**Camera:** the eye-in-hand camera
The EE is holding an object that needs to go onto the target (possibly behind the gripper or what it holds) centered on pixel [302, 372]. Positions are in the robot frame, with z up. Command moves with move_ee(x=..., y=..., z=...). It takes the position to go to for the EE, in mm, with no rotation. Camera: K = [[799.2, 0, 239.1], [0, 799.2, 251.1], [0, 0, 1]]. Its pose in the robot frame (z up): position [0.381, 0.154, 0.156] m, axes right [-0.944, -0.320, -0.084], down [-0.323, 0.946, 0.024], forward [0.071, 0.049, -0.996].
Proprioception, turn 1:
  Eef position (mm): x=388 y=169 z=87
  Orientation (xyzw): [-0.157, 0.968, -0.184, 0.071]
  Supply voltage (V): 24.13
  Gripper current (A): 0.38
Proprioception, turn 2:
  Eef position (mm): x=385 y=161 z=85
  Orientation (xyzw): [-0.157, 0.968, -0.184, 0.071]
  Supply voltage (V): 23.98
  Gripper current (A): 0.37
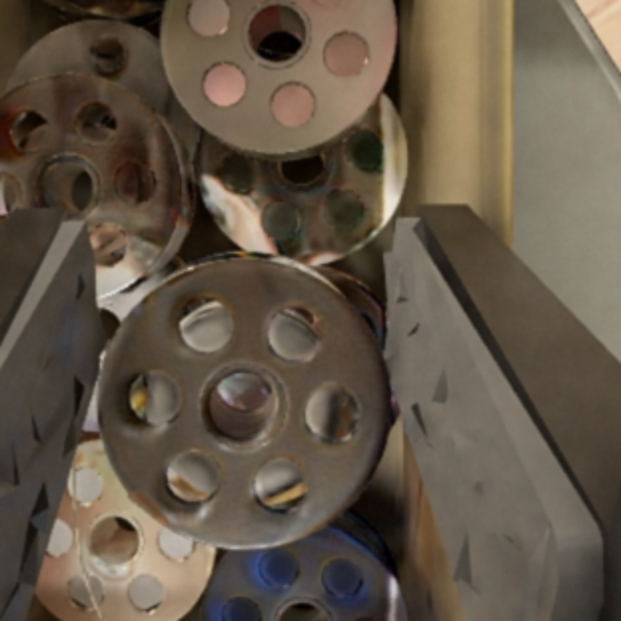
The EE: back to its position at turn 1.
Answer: move_ee(x=388, y=169, z=87)

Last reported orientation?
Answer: [-0.157, 0.968, -0.184, 0.071]

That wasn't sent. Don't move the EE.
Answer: move_ee(x=385, y=161, z=85)
